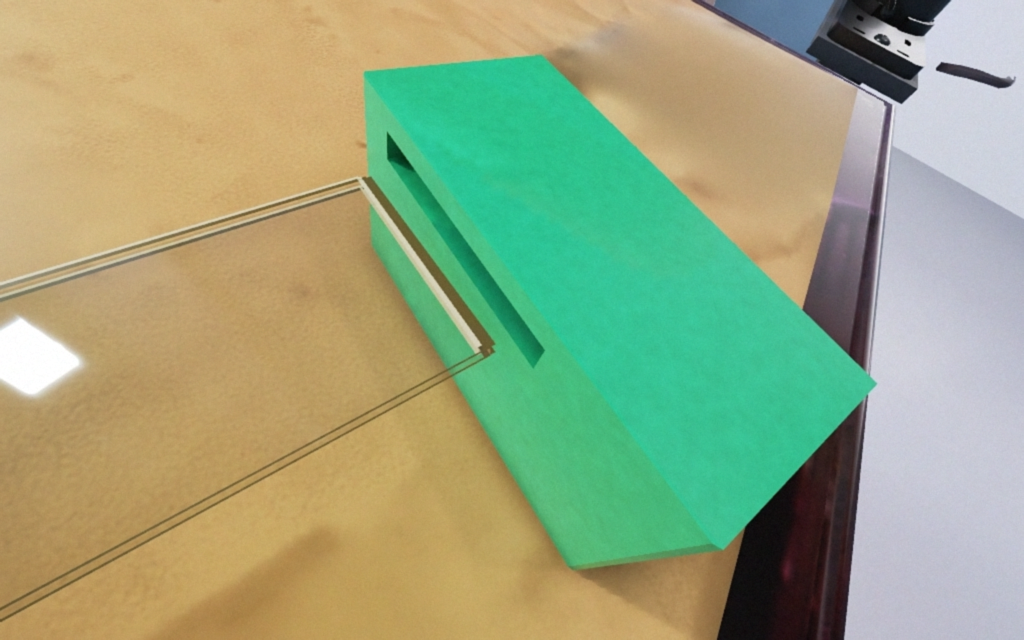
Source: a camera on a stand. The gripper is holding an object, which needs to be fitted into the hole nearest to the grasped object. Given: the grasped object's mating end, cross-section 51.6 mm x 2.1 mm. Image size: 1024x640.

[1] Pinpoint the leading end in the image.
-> (426, 248)
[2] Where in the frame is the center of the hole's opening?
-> (453, 239)
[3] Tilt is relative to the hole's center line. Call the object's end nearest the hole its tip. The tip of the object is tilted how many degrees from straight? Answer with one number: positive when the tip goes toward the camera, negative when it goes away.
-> +5°
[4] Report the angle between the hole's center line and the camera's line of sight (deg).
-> 65°
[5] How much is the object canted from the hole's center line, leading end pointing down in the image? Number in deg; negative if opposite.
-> -4
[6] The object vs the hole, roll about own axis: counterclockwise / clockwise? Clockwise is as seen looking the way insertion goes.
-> Counterclockwise
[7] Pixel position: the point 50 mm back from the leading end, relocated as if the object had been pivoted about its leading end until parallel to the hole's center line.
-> (71, 361)
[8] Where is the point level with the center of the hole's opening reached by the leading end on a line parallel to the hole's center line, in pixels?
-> (453, 240)
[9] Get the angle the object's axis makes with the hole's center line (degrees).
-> 6°
